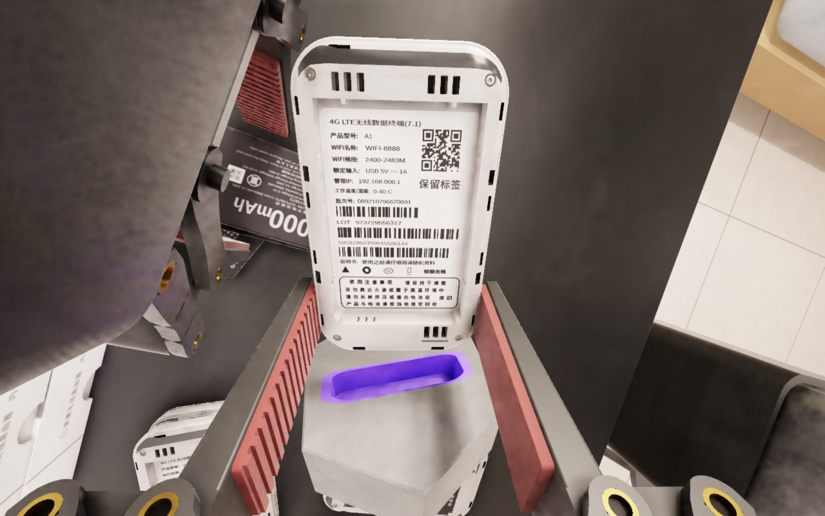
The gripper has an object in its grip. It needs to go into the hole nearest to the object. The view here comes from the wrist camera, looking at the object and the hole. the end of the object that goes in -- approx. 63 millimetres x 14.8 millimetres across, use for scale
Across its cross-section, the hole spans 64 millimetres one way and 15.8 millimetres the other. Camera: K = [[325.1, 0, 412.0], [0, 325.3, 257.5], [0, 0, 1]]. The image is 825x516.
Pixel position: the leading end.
(398, 344)
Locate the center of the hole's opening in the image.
(398, 375)
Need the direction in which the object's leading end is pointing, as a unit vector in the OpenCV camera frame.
[-0.03, 0.90, 0.45]
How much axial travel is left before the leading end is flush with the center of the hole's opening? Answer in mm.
26 mm
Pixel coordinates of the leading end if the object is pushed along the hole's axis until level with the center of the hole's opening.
(398, 380)
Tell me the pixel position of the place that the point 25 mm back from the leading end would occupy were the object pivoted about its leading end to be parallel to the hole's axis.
(398, 300)
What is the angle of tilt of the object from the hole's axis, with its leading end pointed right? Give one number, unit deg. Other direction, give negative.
0
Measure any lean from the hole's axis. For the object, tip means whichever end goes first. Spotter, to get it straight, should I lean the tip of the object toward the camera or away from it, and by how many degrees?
Away from the camera, 8°
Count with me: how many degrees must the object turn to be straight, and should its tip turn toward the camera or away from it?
8 degrees, away from the camera.
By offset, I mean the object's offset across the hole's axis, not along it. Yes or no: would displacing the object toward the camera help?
No
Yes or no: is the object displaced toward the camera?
Yes
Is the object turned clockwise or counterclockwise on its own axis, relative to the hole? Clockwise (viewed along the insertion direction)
Clockwise
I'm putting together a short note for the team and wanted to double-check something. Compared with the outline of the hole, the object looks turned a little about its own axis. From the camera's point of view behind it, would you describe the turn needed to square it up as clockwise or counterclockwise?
Counterclockwise
